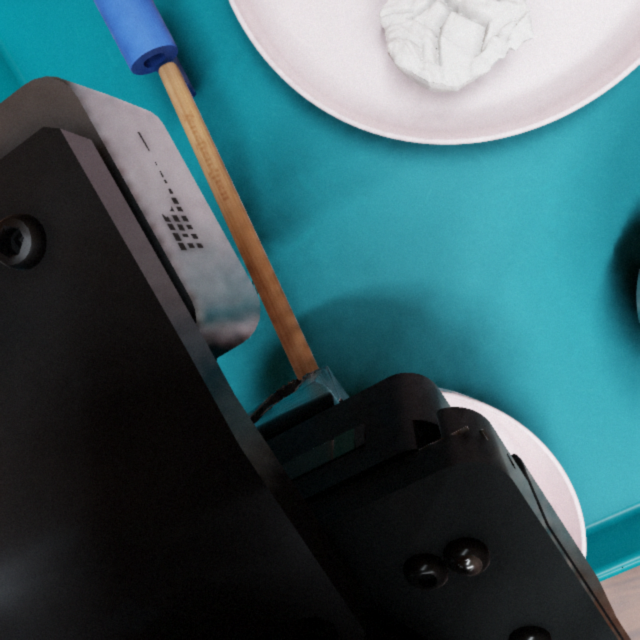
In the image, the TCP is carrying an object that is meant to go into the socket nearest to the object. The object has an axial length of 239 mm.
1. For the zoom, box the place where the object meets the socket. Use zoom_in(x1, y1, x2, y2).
zoom_in(130, 20, 240, 130)
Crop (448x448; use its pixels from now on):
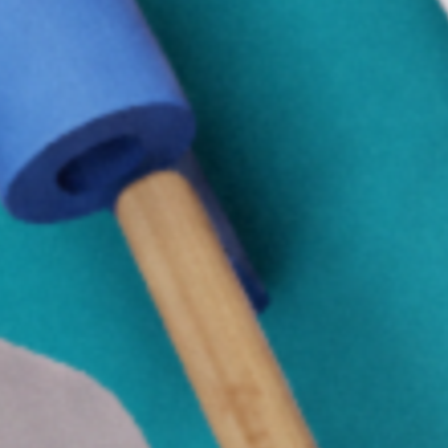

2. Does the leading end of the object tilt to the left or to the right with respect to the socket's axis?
right

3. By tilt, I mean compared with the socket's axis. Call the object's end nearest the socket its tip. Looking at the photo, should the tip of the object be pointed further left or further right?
It should be pointed further left.

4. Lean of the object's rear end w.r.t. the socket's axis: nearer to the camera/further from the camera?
nearer

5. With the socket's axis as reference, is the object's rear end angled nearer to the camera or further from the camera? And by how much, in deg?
nearer, 18°

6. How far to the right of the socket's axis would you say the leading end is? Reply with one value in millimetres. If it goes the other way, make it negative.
3

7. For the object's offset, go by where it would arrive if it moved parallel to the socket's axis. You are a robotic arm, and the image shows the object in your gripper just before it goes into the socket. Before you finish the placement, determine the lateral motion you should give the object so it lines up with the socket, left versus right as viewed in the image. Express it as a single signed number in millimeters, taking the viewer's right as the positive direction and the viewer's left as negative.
-3 mm

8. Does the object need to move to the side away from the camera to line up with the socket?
No

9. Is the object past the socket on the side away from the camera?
Yes

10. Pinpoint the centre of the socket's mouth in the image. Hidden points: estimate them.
(101, 165)

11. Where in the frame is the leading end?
(153, 197)

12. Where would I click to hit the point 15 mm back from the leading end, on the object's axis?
(217, 336)

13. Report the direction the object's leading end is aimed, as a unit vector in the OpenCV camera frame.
[-0.42, -0.88, 0.24]

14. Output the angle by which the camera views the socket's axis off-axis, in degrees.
68°

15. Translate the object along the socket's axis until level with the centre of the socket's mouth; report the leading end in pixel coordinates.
(134, 160)

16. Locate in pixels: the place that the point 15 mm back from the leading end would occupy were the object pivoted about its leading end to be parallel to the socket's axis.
(237, 356)
